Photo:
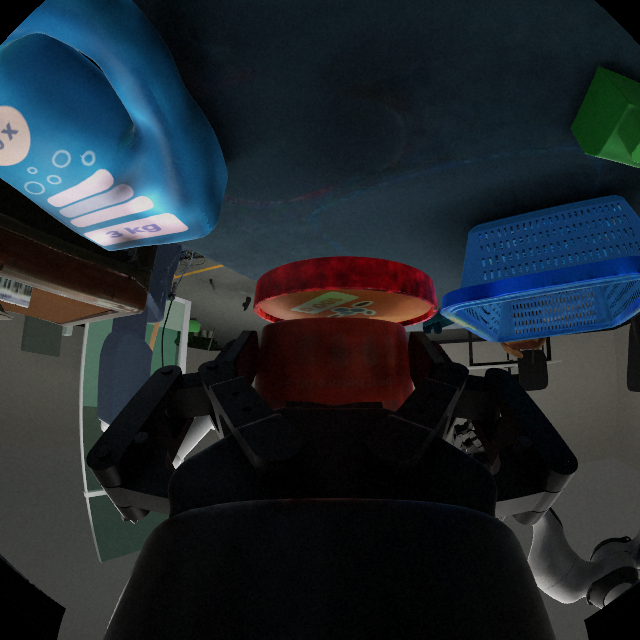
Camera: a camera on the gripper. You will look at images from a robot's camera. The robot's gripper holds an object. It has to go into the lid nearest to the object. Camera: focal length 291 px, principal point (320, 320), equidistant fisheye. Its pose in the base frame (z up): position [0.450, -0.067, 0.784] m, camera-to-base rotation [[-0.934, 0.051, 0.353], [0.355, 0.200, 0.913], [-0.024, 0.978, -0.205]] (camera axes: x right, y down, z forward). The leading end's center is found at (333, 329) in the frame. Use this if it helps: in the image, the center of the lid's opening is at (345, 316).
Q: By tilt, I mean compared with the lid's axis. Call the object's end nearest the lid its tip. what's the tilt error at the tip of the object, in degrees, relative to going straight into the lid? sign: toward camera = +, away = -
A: +1.8°

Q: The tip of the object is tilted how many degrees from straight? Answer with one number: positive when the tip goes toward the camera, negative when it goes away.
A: +1.8°

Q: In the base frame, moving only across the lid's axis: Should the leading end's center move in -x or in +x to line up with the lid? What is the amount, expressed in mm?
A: -x, 3 mm

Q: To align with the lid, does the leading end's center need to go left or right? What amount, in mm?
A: right, 7 mm

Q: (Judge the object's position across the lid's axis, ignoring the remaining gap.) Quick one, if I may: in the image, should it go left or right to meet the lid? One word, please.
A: right

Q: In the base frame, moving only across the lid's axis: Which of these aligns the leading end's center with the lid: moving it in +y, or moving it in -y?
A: +y

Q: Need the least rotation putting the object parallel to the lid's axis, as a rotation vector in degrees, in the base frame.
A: [2, 0, 0]

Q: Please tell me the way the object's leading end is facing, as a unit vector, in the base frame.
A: [0.01, -0.04, -1.00]

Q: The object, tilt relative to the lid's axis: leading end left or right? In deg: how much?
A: left, 0.9°

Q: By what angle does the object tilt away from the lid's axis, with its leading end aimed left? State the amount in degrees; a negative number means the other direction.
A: 0.9

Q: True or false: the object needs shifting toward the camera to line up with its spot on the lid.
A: False

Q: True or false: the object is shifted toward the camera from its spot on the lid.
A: True

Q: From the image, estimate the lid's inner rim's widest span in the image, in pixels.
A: 174 px

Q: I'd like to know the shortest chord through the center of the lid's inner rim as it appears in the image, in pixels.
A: 41 px

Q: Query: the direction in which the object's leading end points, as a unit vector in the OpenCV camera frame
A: [0.01, -0.98, 0.17]

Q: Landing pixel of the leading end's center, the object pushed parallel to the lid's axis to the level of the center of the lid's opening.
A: (334, 311)

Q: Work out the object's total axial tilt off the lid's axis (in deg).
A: 2.0°
